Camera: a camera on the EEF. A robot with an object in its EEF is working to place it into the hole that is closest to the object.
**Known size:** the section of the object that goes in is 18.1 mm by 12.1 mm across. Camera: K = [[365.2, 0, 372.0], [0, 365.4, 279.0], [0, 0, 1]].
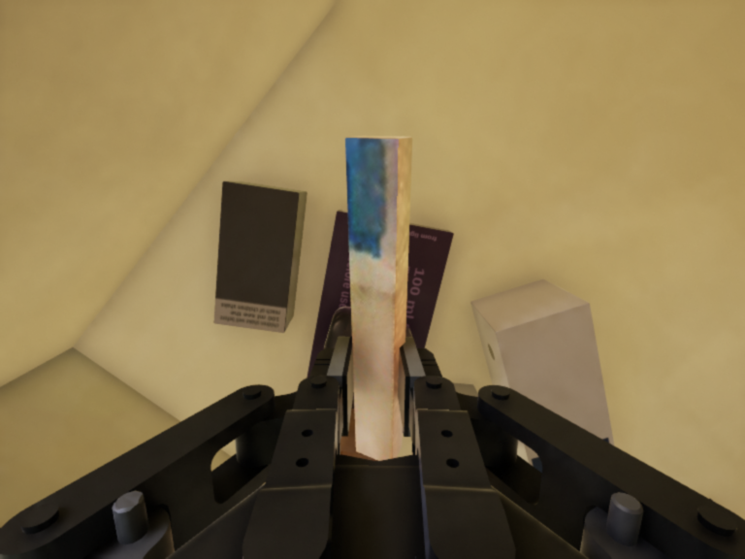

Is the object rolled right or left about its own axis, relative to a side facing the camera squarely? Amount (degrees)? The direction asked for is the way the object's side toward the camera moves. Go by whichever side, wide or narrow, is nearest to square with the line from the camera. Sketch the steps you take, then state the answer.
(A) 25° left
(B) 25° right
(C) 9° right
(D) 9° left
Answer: Across its leading end, its midline runs from [361, 442] to [397, 456]
Square to the camera, that would run from [359, 448] to [398, 449]
So it's rolled about 25° left
Final answer: A

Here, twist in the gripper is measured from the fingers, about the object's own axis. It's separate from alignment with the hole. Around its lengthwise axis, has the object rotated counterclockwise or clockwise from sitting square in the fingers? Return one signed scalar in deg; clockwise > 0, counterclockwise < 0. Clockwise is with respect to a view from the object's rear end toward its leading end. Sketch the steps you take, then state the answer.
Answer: Across its leading end, its midline runs from [361, 442] to [397, 456]
Square in the fingers, that would run from [359, 449] to [398, 449]
So it's rolled about 26° clockwise
Final answer: 26

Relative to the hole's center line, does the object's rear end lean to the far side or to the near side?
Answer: near side

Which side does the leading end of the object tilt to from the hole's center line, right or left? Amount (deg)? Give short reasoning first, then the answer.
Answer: Leading end at [379, 449]
50 mm back along its center line: [379, 358]
If it were straight, that would be at [410, 351]
The difference has a component of 27.1 px left
At about 2.45 px/mm, that's 27.1 / 2.45 = 11.1 mm
Its rear end leans asin(11.1 / 50) = 13° that way, so its leading end points right
Final answer: right, 13°

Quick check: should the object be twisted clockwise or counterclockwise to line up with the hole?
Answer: counterclockwise

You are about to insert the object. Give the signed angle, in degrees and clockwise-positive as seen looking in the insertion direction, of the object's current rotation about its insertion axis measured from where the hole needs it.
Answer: +26°

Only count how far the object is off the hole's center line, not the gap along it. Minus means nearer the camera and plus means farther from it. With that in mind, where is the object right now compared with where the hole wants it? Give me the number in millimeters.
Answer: +7.8 mm

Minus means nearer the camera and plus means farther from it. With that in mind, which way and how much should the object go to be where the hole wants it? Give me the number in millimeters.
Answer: -7.8 mm

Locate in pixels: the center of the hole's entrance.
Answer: [360, 465]

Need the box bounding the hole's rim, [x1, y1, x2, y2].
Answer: [338, 450, 381, 480]

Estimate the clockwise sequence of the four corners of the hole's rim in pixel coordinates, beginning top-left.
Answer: [340, 450], [380, 459], [381, 480], [338, 471]

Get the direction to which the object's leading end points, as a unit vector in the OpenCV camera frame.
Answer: [0.00, 0.92, 0.40]

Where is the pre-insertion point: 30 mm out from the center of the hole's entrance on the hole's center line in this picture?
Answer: [379, 407]

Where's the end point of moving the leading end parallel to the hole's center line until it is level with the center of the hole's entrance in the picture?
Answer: [376, 458]
